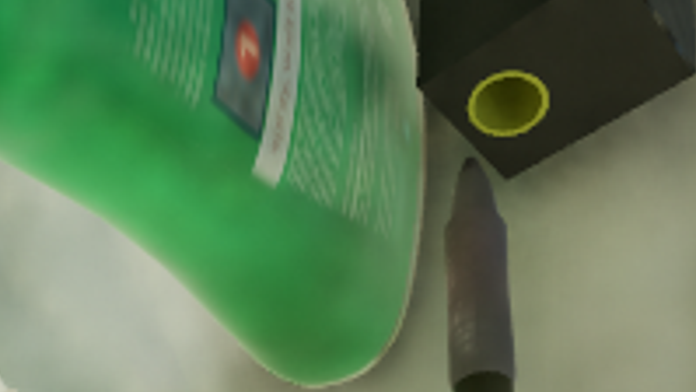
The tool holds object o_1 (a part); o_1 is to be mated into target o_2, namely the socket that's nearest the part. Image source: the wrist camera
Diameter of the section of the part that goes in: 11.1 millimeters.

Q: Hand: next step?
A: Tilt the part's tail end 4° left, pivoting on its leading end. Shift the part 6.4 mm right and 1.9 mm farther from the camera. Then push it straight in.
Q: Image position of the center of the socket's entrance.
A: (507, 104)
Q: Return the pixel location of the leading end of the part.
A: (470, 162)
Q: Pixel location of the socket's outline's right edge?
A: (542, 102)
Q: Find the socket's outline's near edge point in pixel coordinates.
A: (509, 76)
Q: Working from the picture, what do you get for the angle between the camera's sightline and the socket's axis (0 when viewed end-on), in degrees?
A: 44°
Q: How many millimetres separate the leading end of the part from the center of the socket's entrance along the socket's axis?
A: 14.3 mm
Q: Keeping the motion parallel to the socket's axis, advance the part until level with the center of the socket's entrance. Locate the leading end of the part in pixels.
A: (472, 99)
